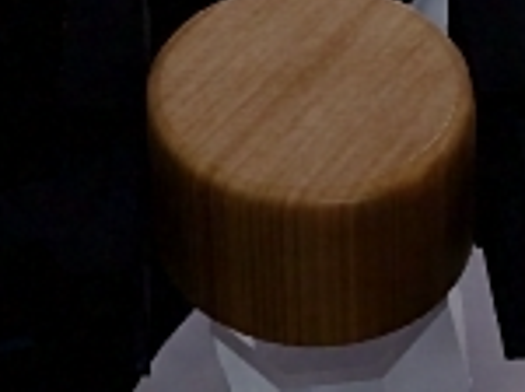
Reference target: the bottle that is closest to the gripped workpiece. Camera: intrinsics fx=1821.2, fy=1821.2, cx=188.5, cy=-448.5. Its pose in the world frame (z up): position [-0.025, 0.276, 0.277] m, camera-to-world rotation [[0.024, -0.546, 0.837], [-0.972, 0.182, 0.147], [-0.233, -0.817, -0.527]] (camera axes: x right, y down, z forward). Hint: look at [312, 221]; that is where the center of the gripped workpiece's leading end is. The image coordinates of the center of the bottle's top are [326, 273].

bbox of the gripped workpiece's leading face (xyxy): [152, 110, 474, 350]
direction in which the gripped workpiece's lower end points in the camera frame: [0.05, 0.91, 0.41]
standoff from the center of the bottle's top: 8.3 mm
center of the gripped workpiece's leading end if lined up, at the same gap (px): [309, 219]
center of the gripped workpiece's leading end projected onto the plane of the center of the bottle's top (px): [329, 275]

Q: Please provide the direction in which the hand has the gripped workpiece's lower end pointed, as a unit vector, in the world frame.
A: [-0.15, 0.18, -0.97]

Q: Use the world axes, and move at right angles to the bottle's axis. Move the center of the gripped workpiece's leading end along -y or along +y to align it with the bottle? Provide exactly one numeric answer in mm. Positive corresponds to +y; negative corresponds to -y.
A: +0.3

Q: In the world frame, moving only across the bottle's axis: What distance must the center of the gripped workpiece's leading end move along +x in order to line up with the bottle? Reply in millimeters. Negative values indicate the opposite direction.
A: +0.2

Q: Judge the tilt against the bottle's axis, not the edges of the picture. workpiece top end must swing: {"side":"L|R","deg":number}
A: {"side":"L","deg":12}

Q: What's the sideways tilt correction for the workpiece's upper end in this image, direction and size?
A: Left, 12°

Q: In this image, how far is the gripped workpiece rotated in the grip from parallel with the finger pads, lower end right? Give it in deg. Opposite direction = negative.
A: 0

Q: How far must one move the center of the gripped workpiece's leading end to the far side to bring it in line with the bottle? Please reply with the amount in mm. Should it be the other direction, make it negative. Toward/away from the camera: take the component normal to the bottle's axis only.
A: +0.3

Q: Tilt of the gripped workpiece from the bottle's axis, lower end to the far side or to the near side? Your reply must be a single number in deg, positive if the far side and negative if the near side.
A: -6

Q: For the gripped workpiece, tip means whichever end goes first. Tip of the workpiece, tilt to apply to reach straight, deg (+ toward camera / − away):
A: -6°
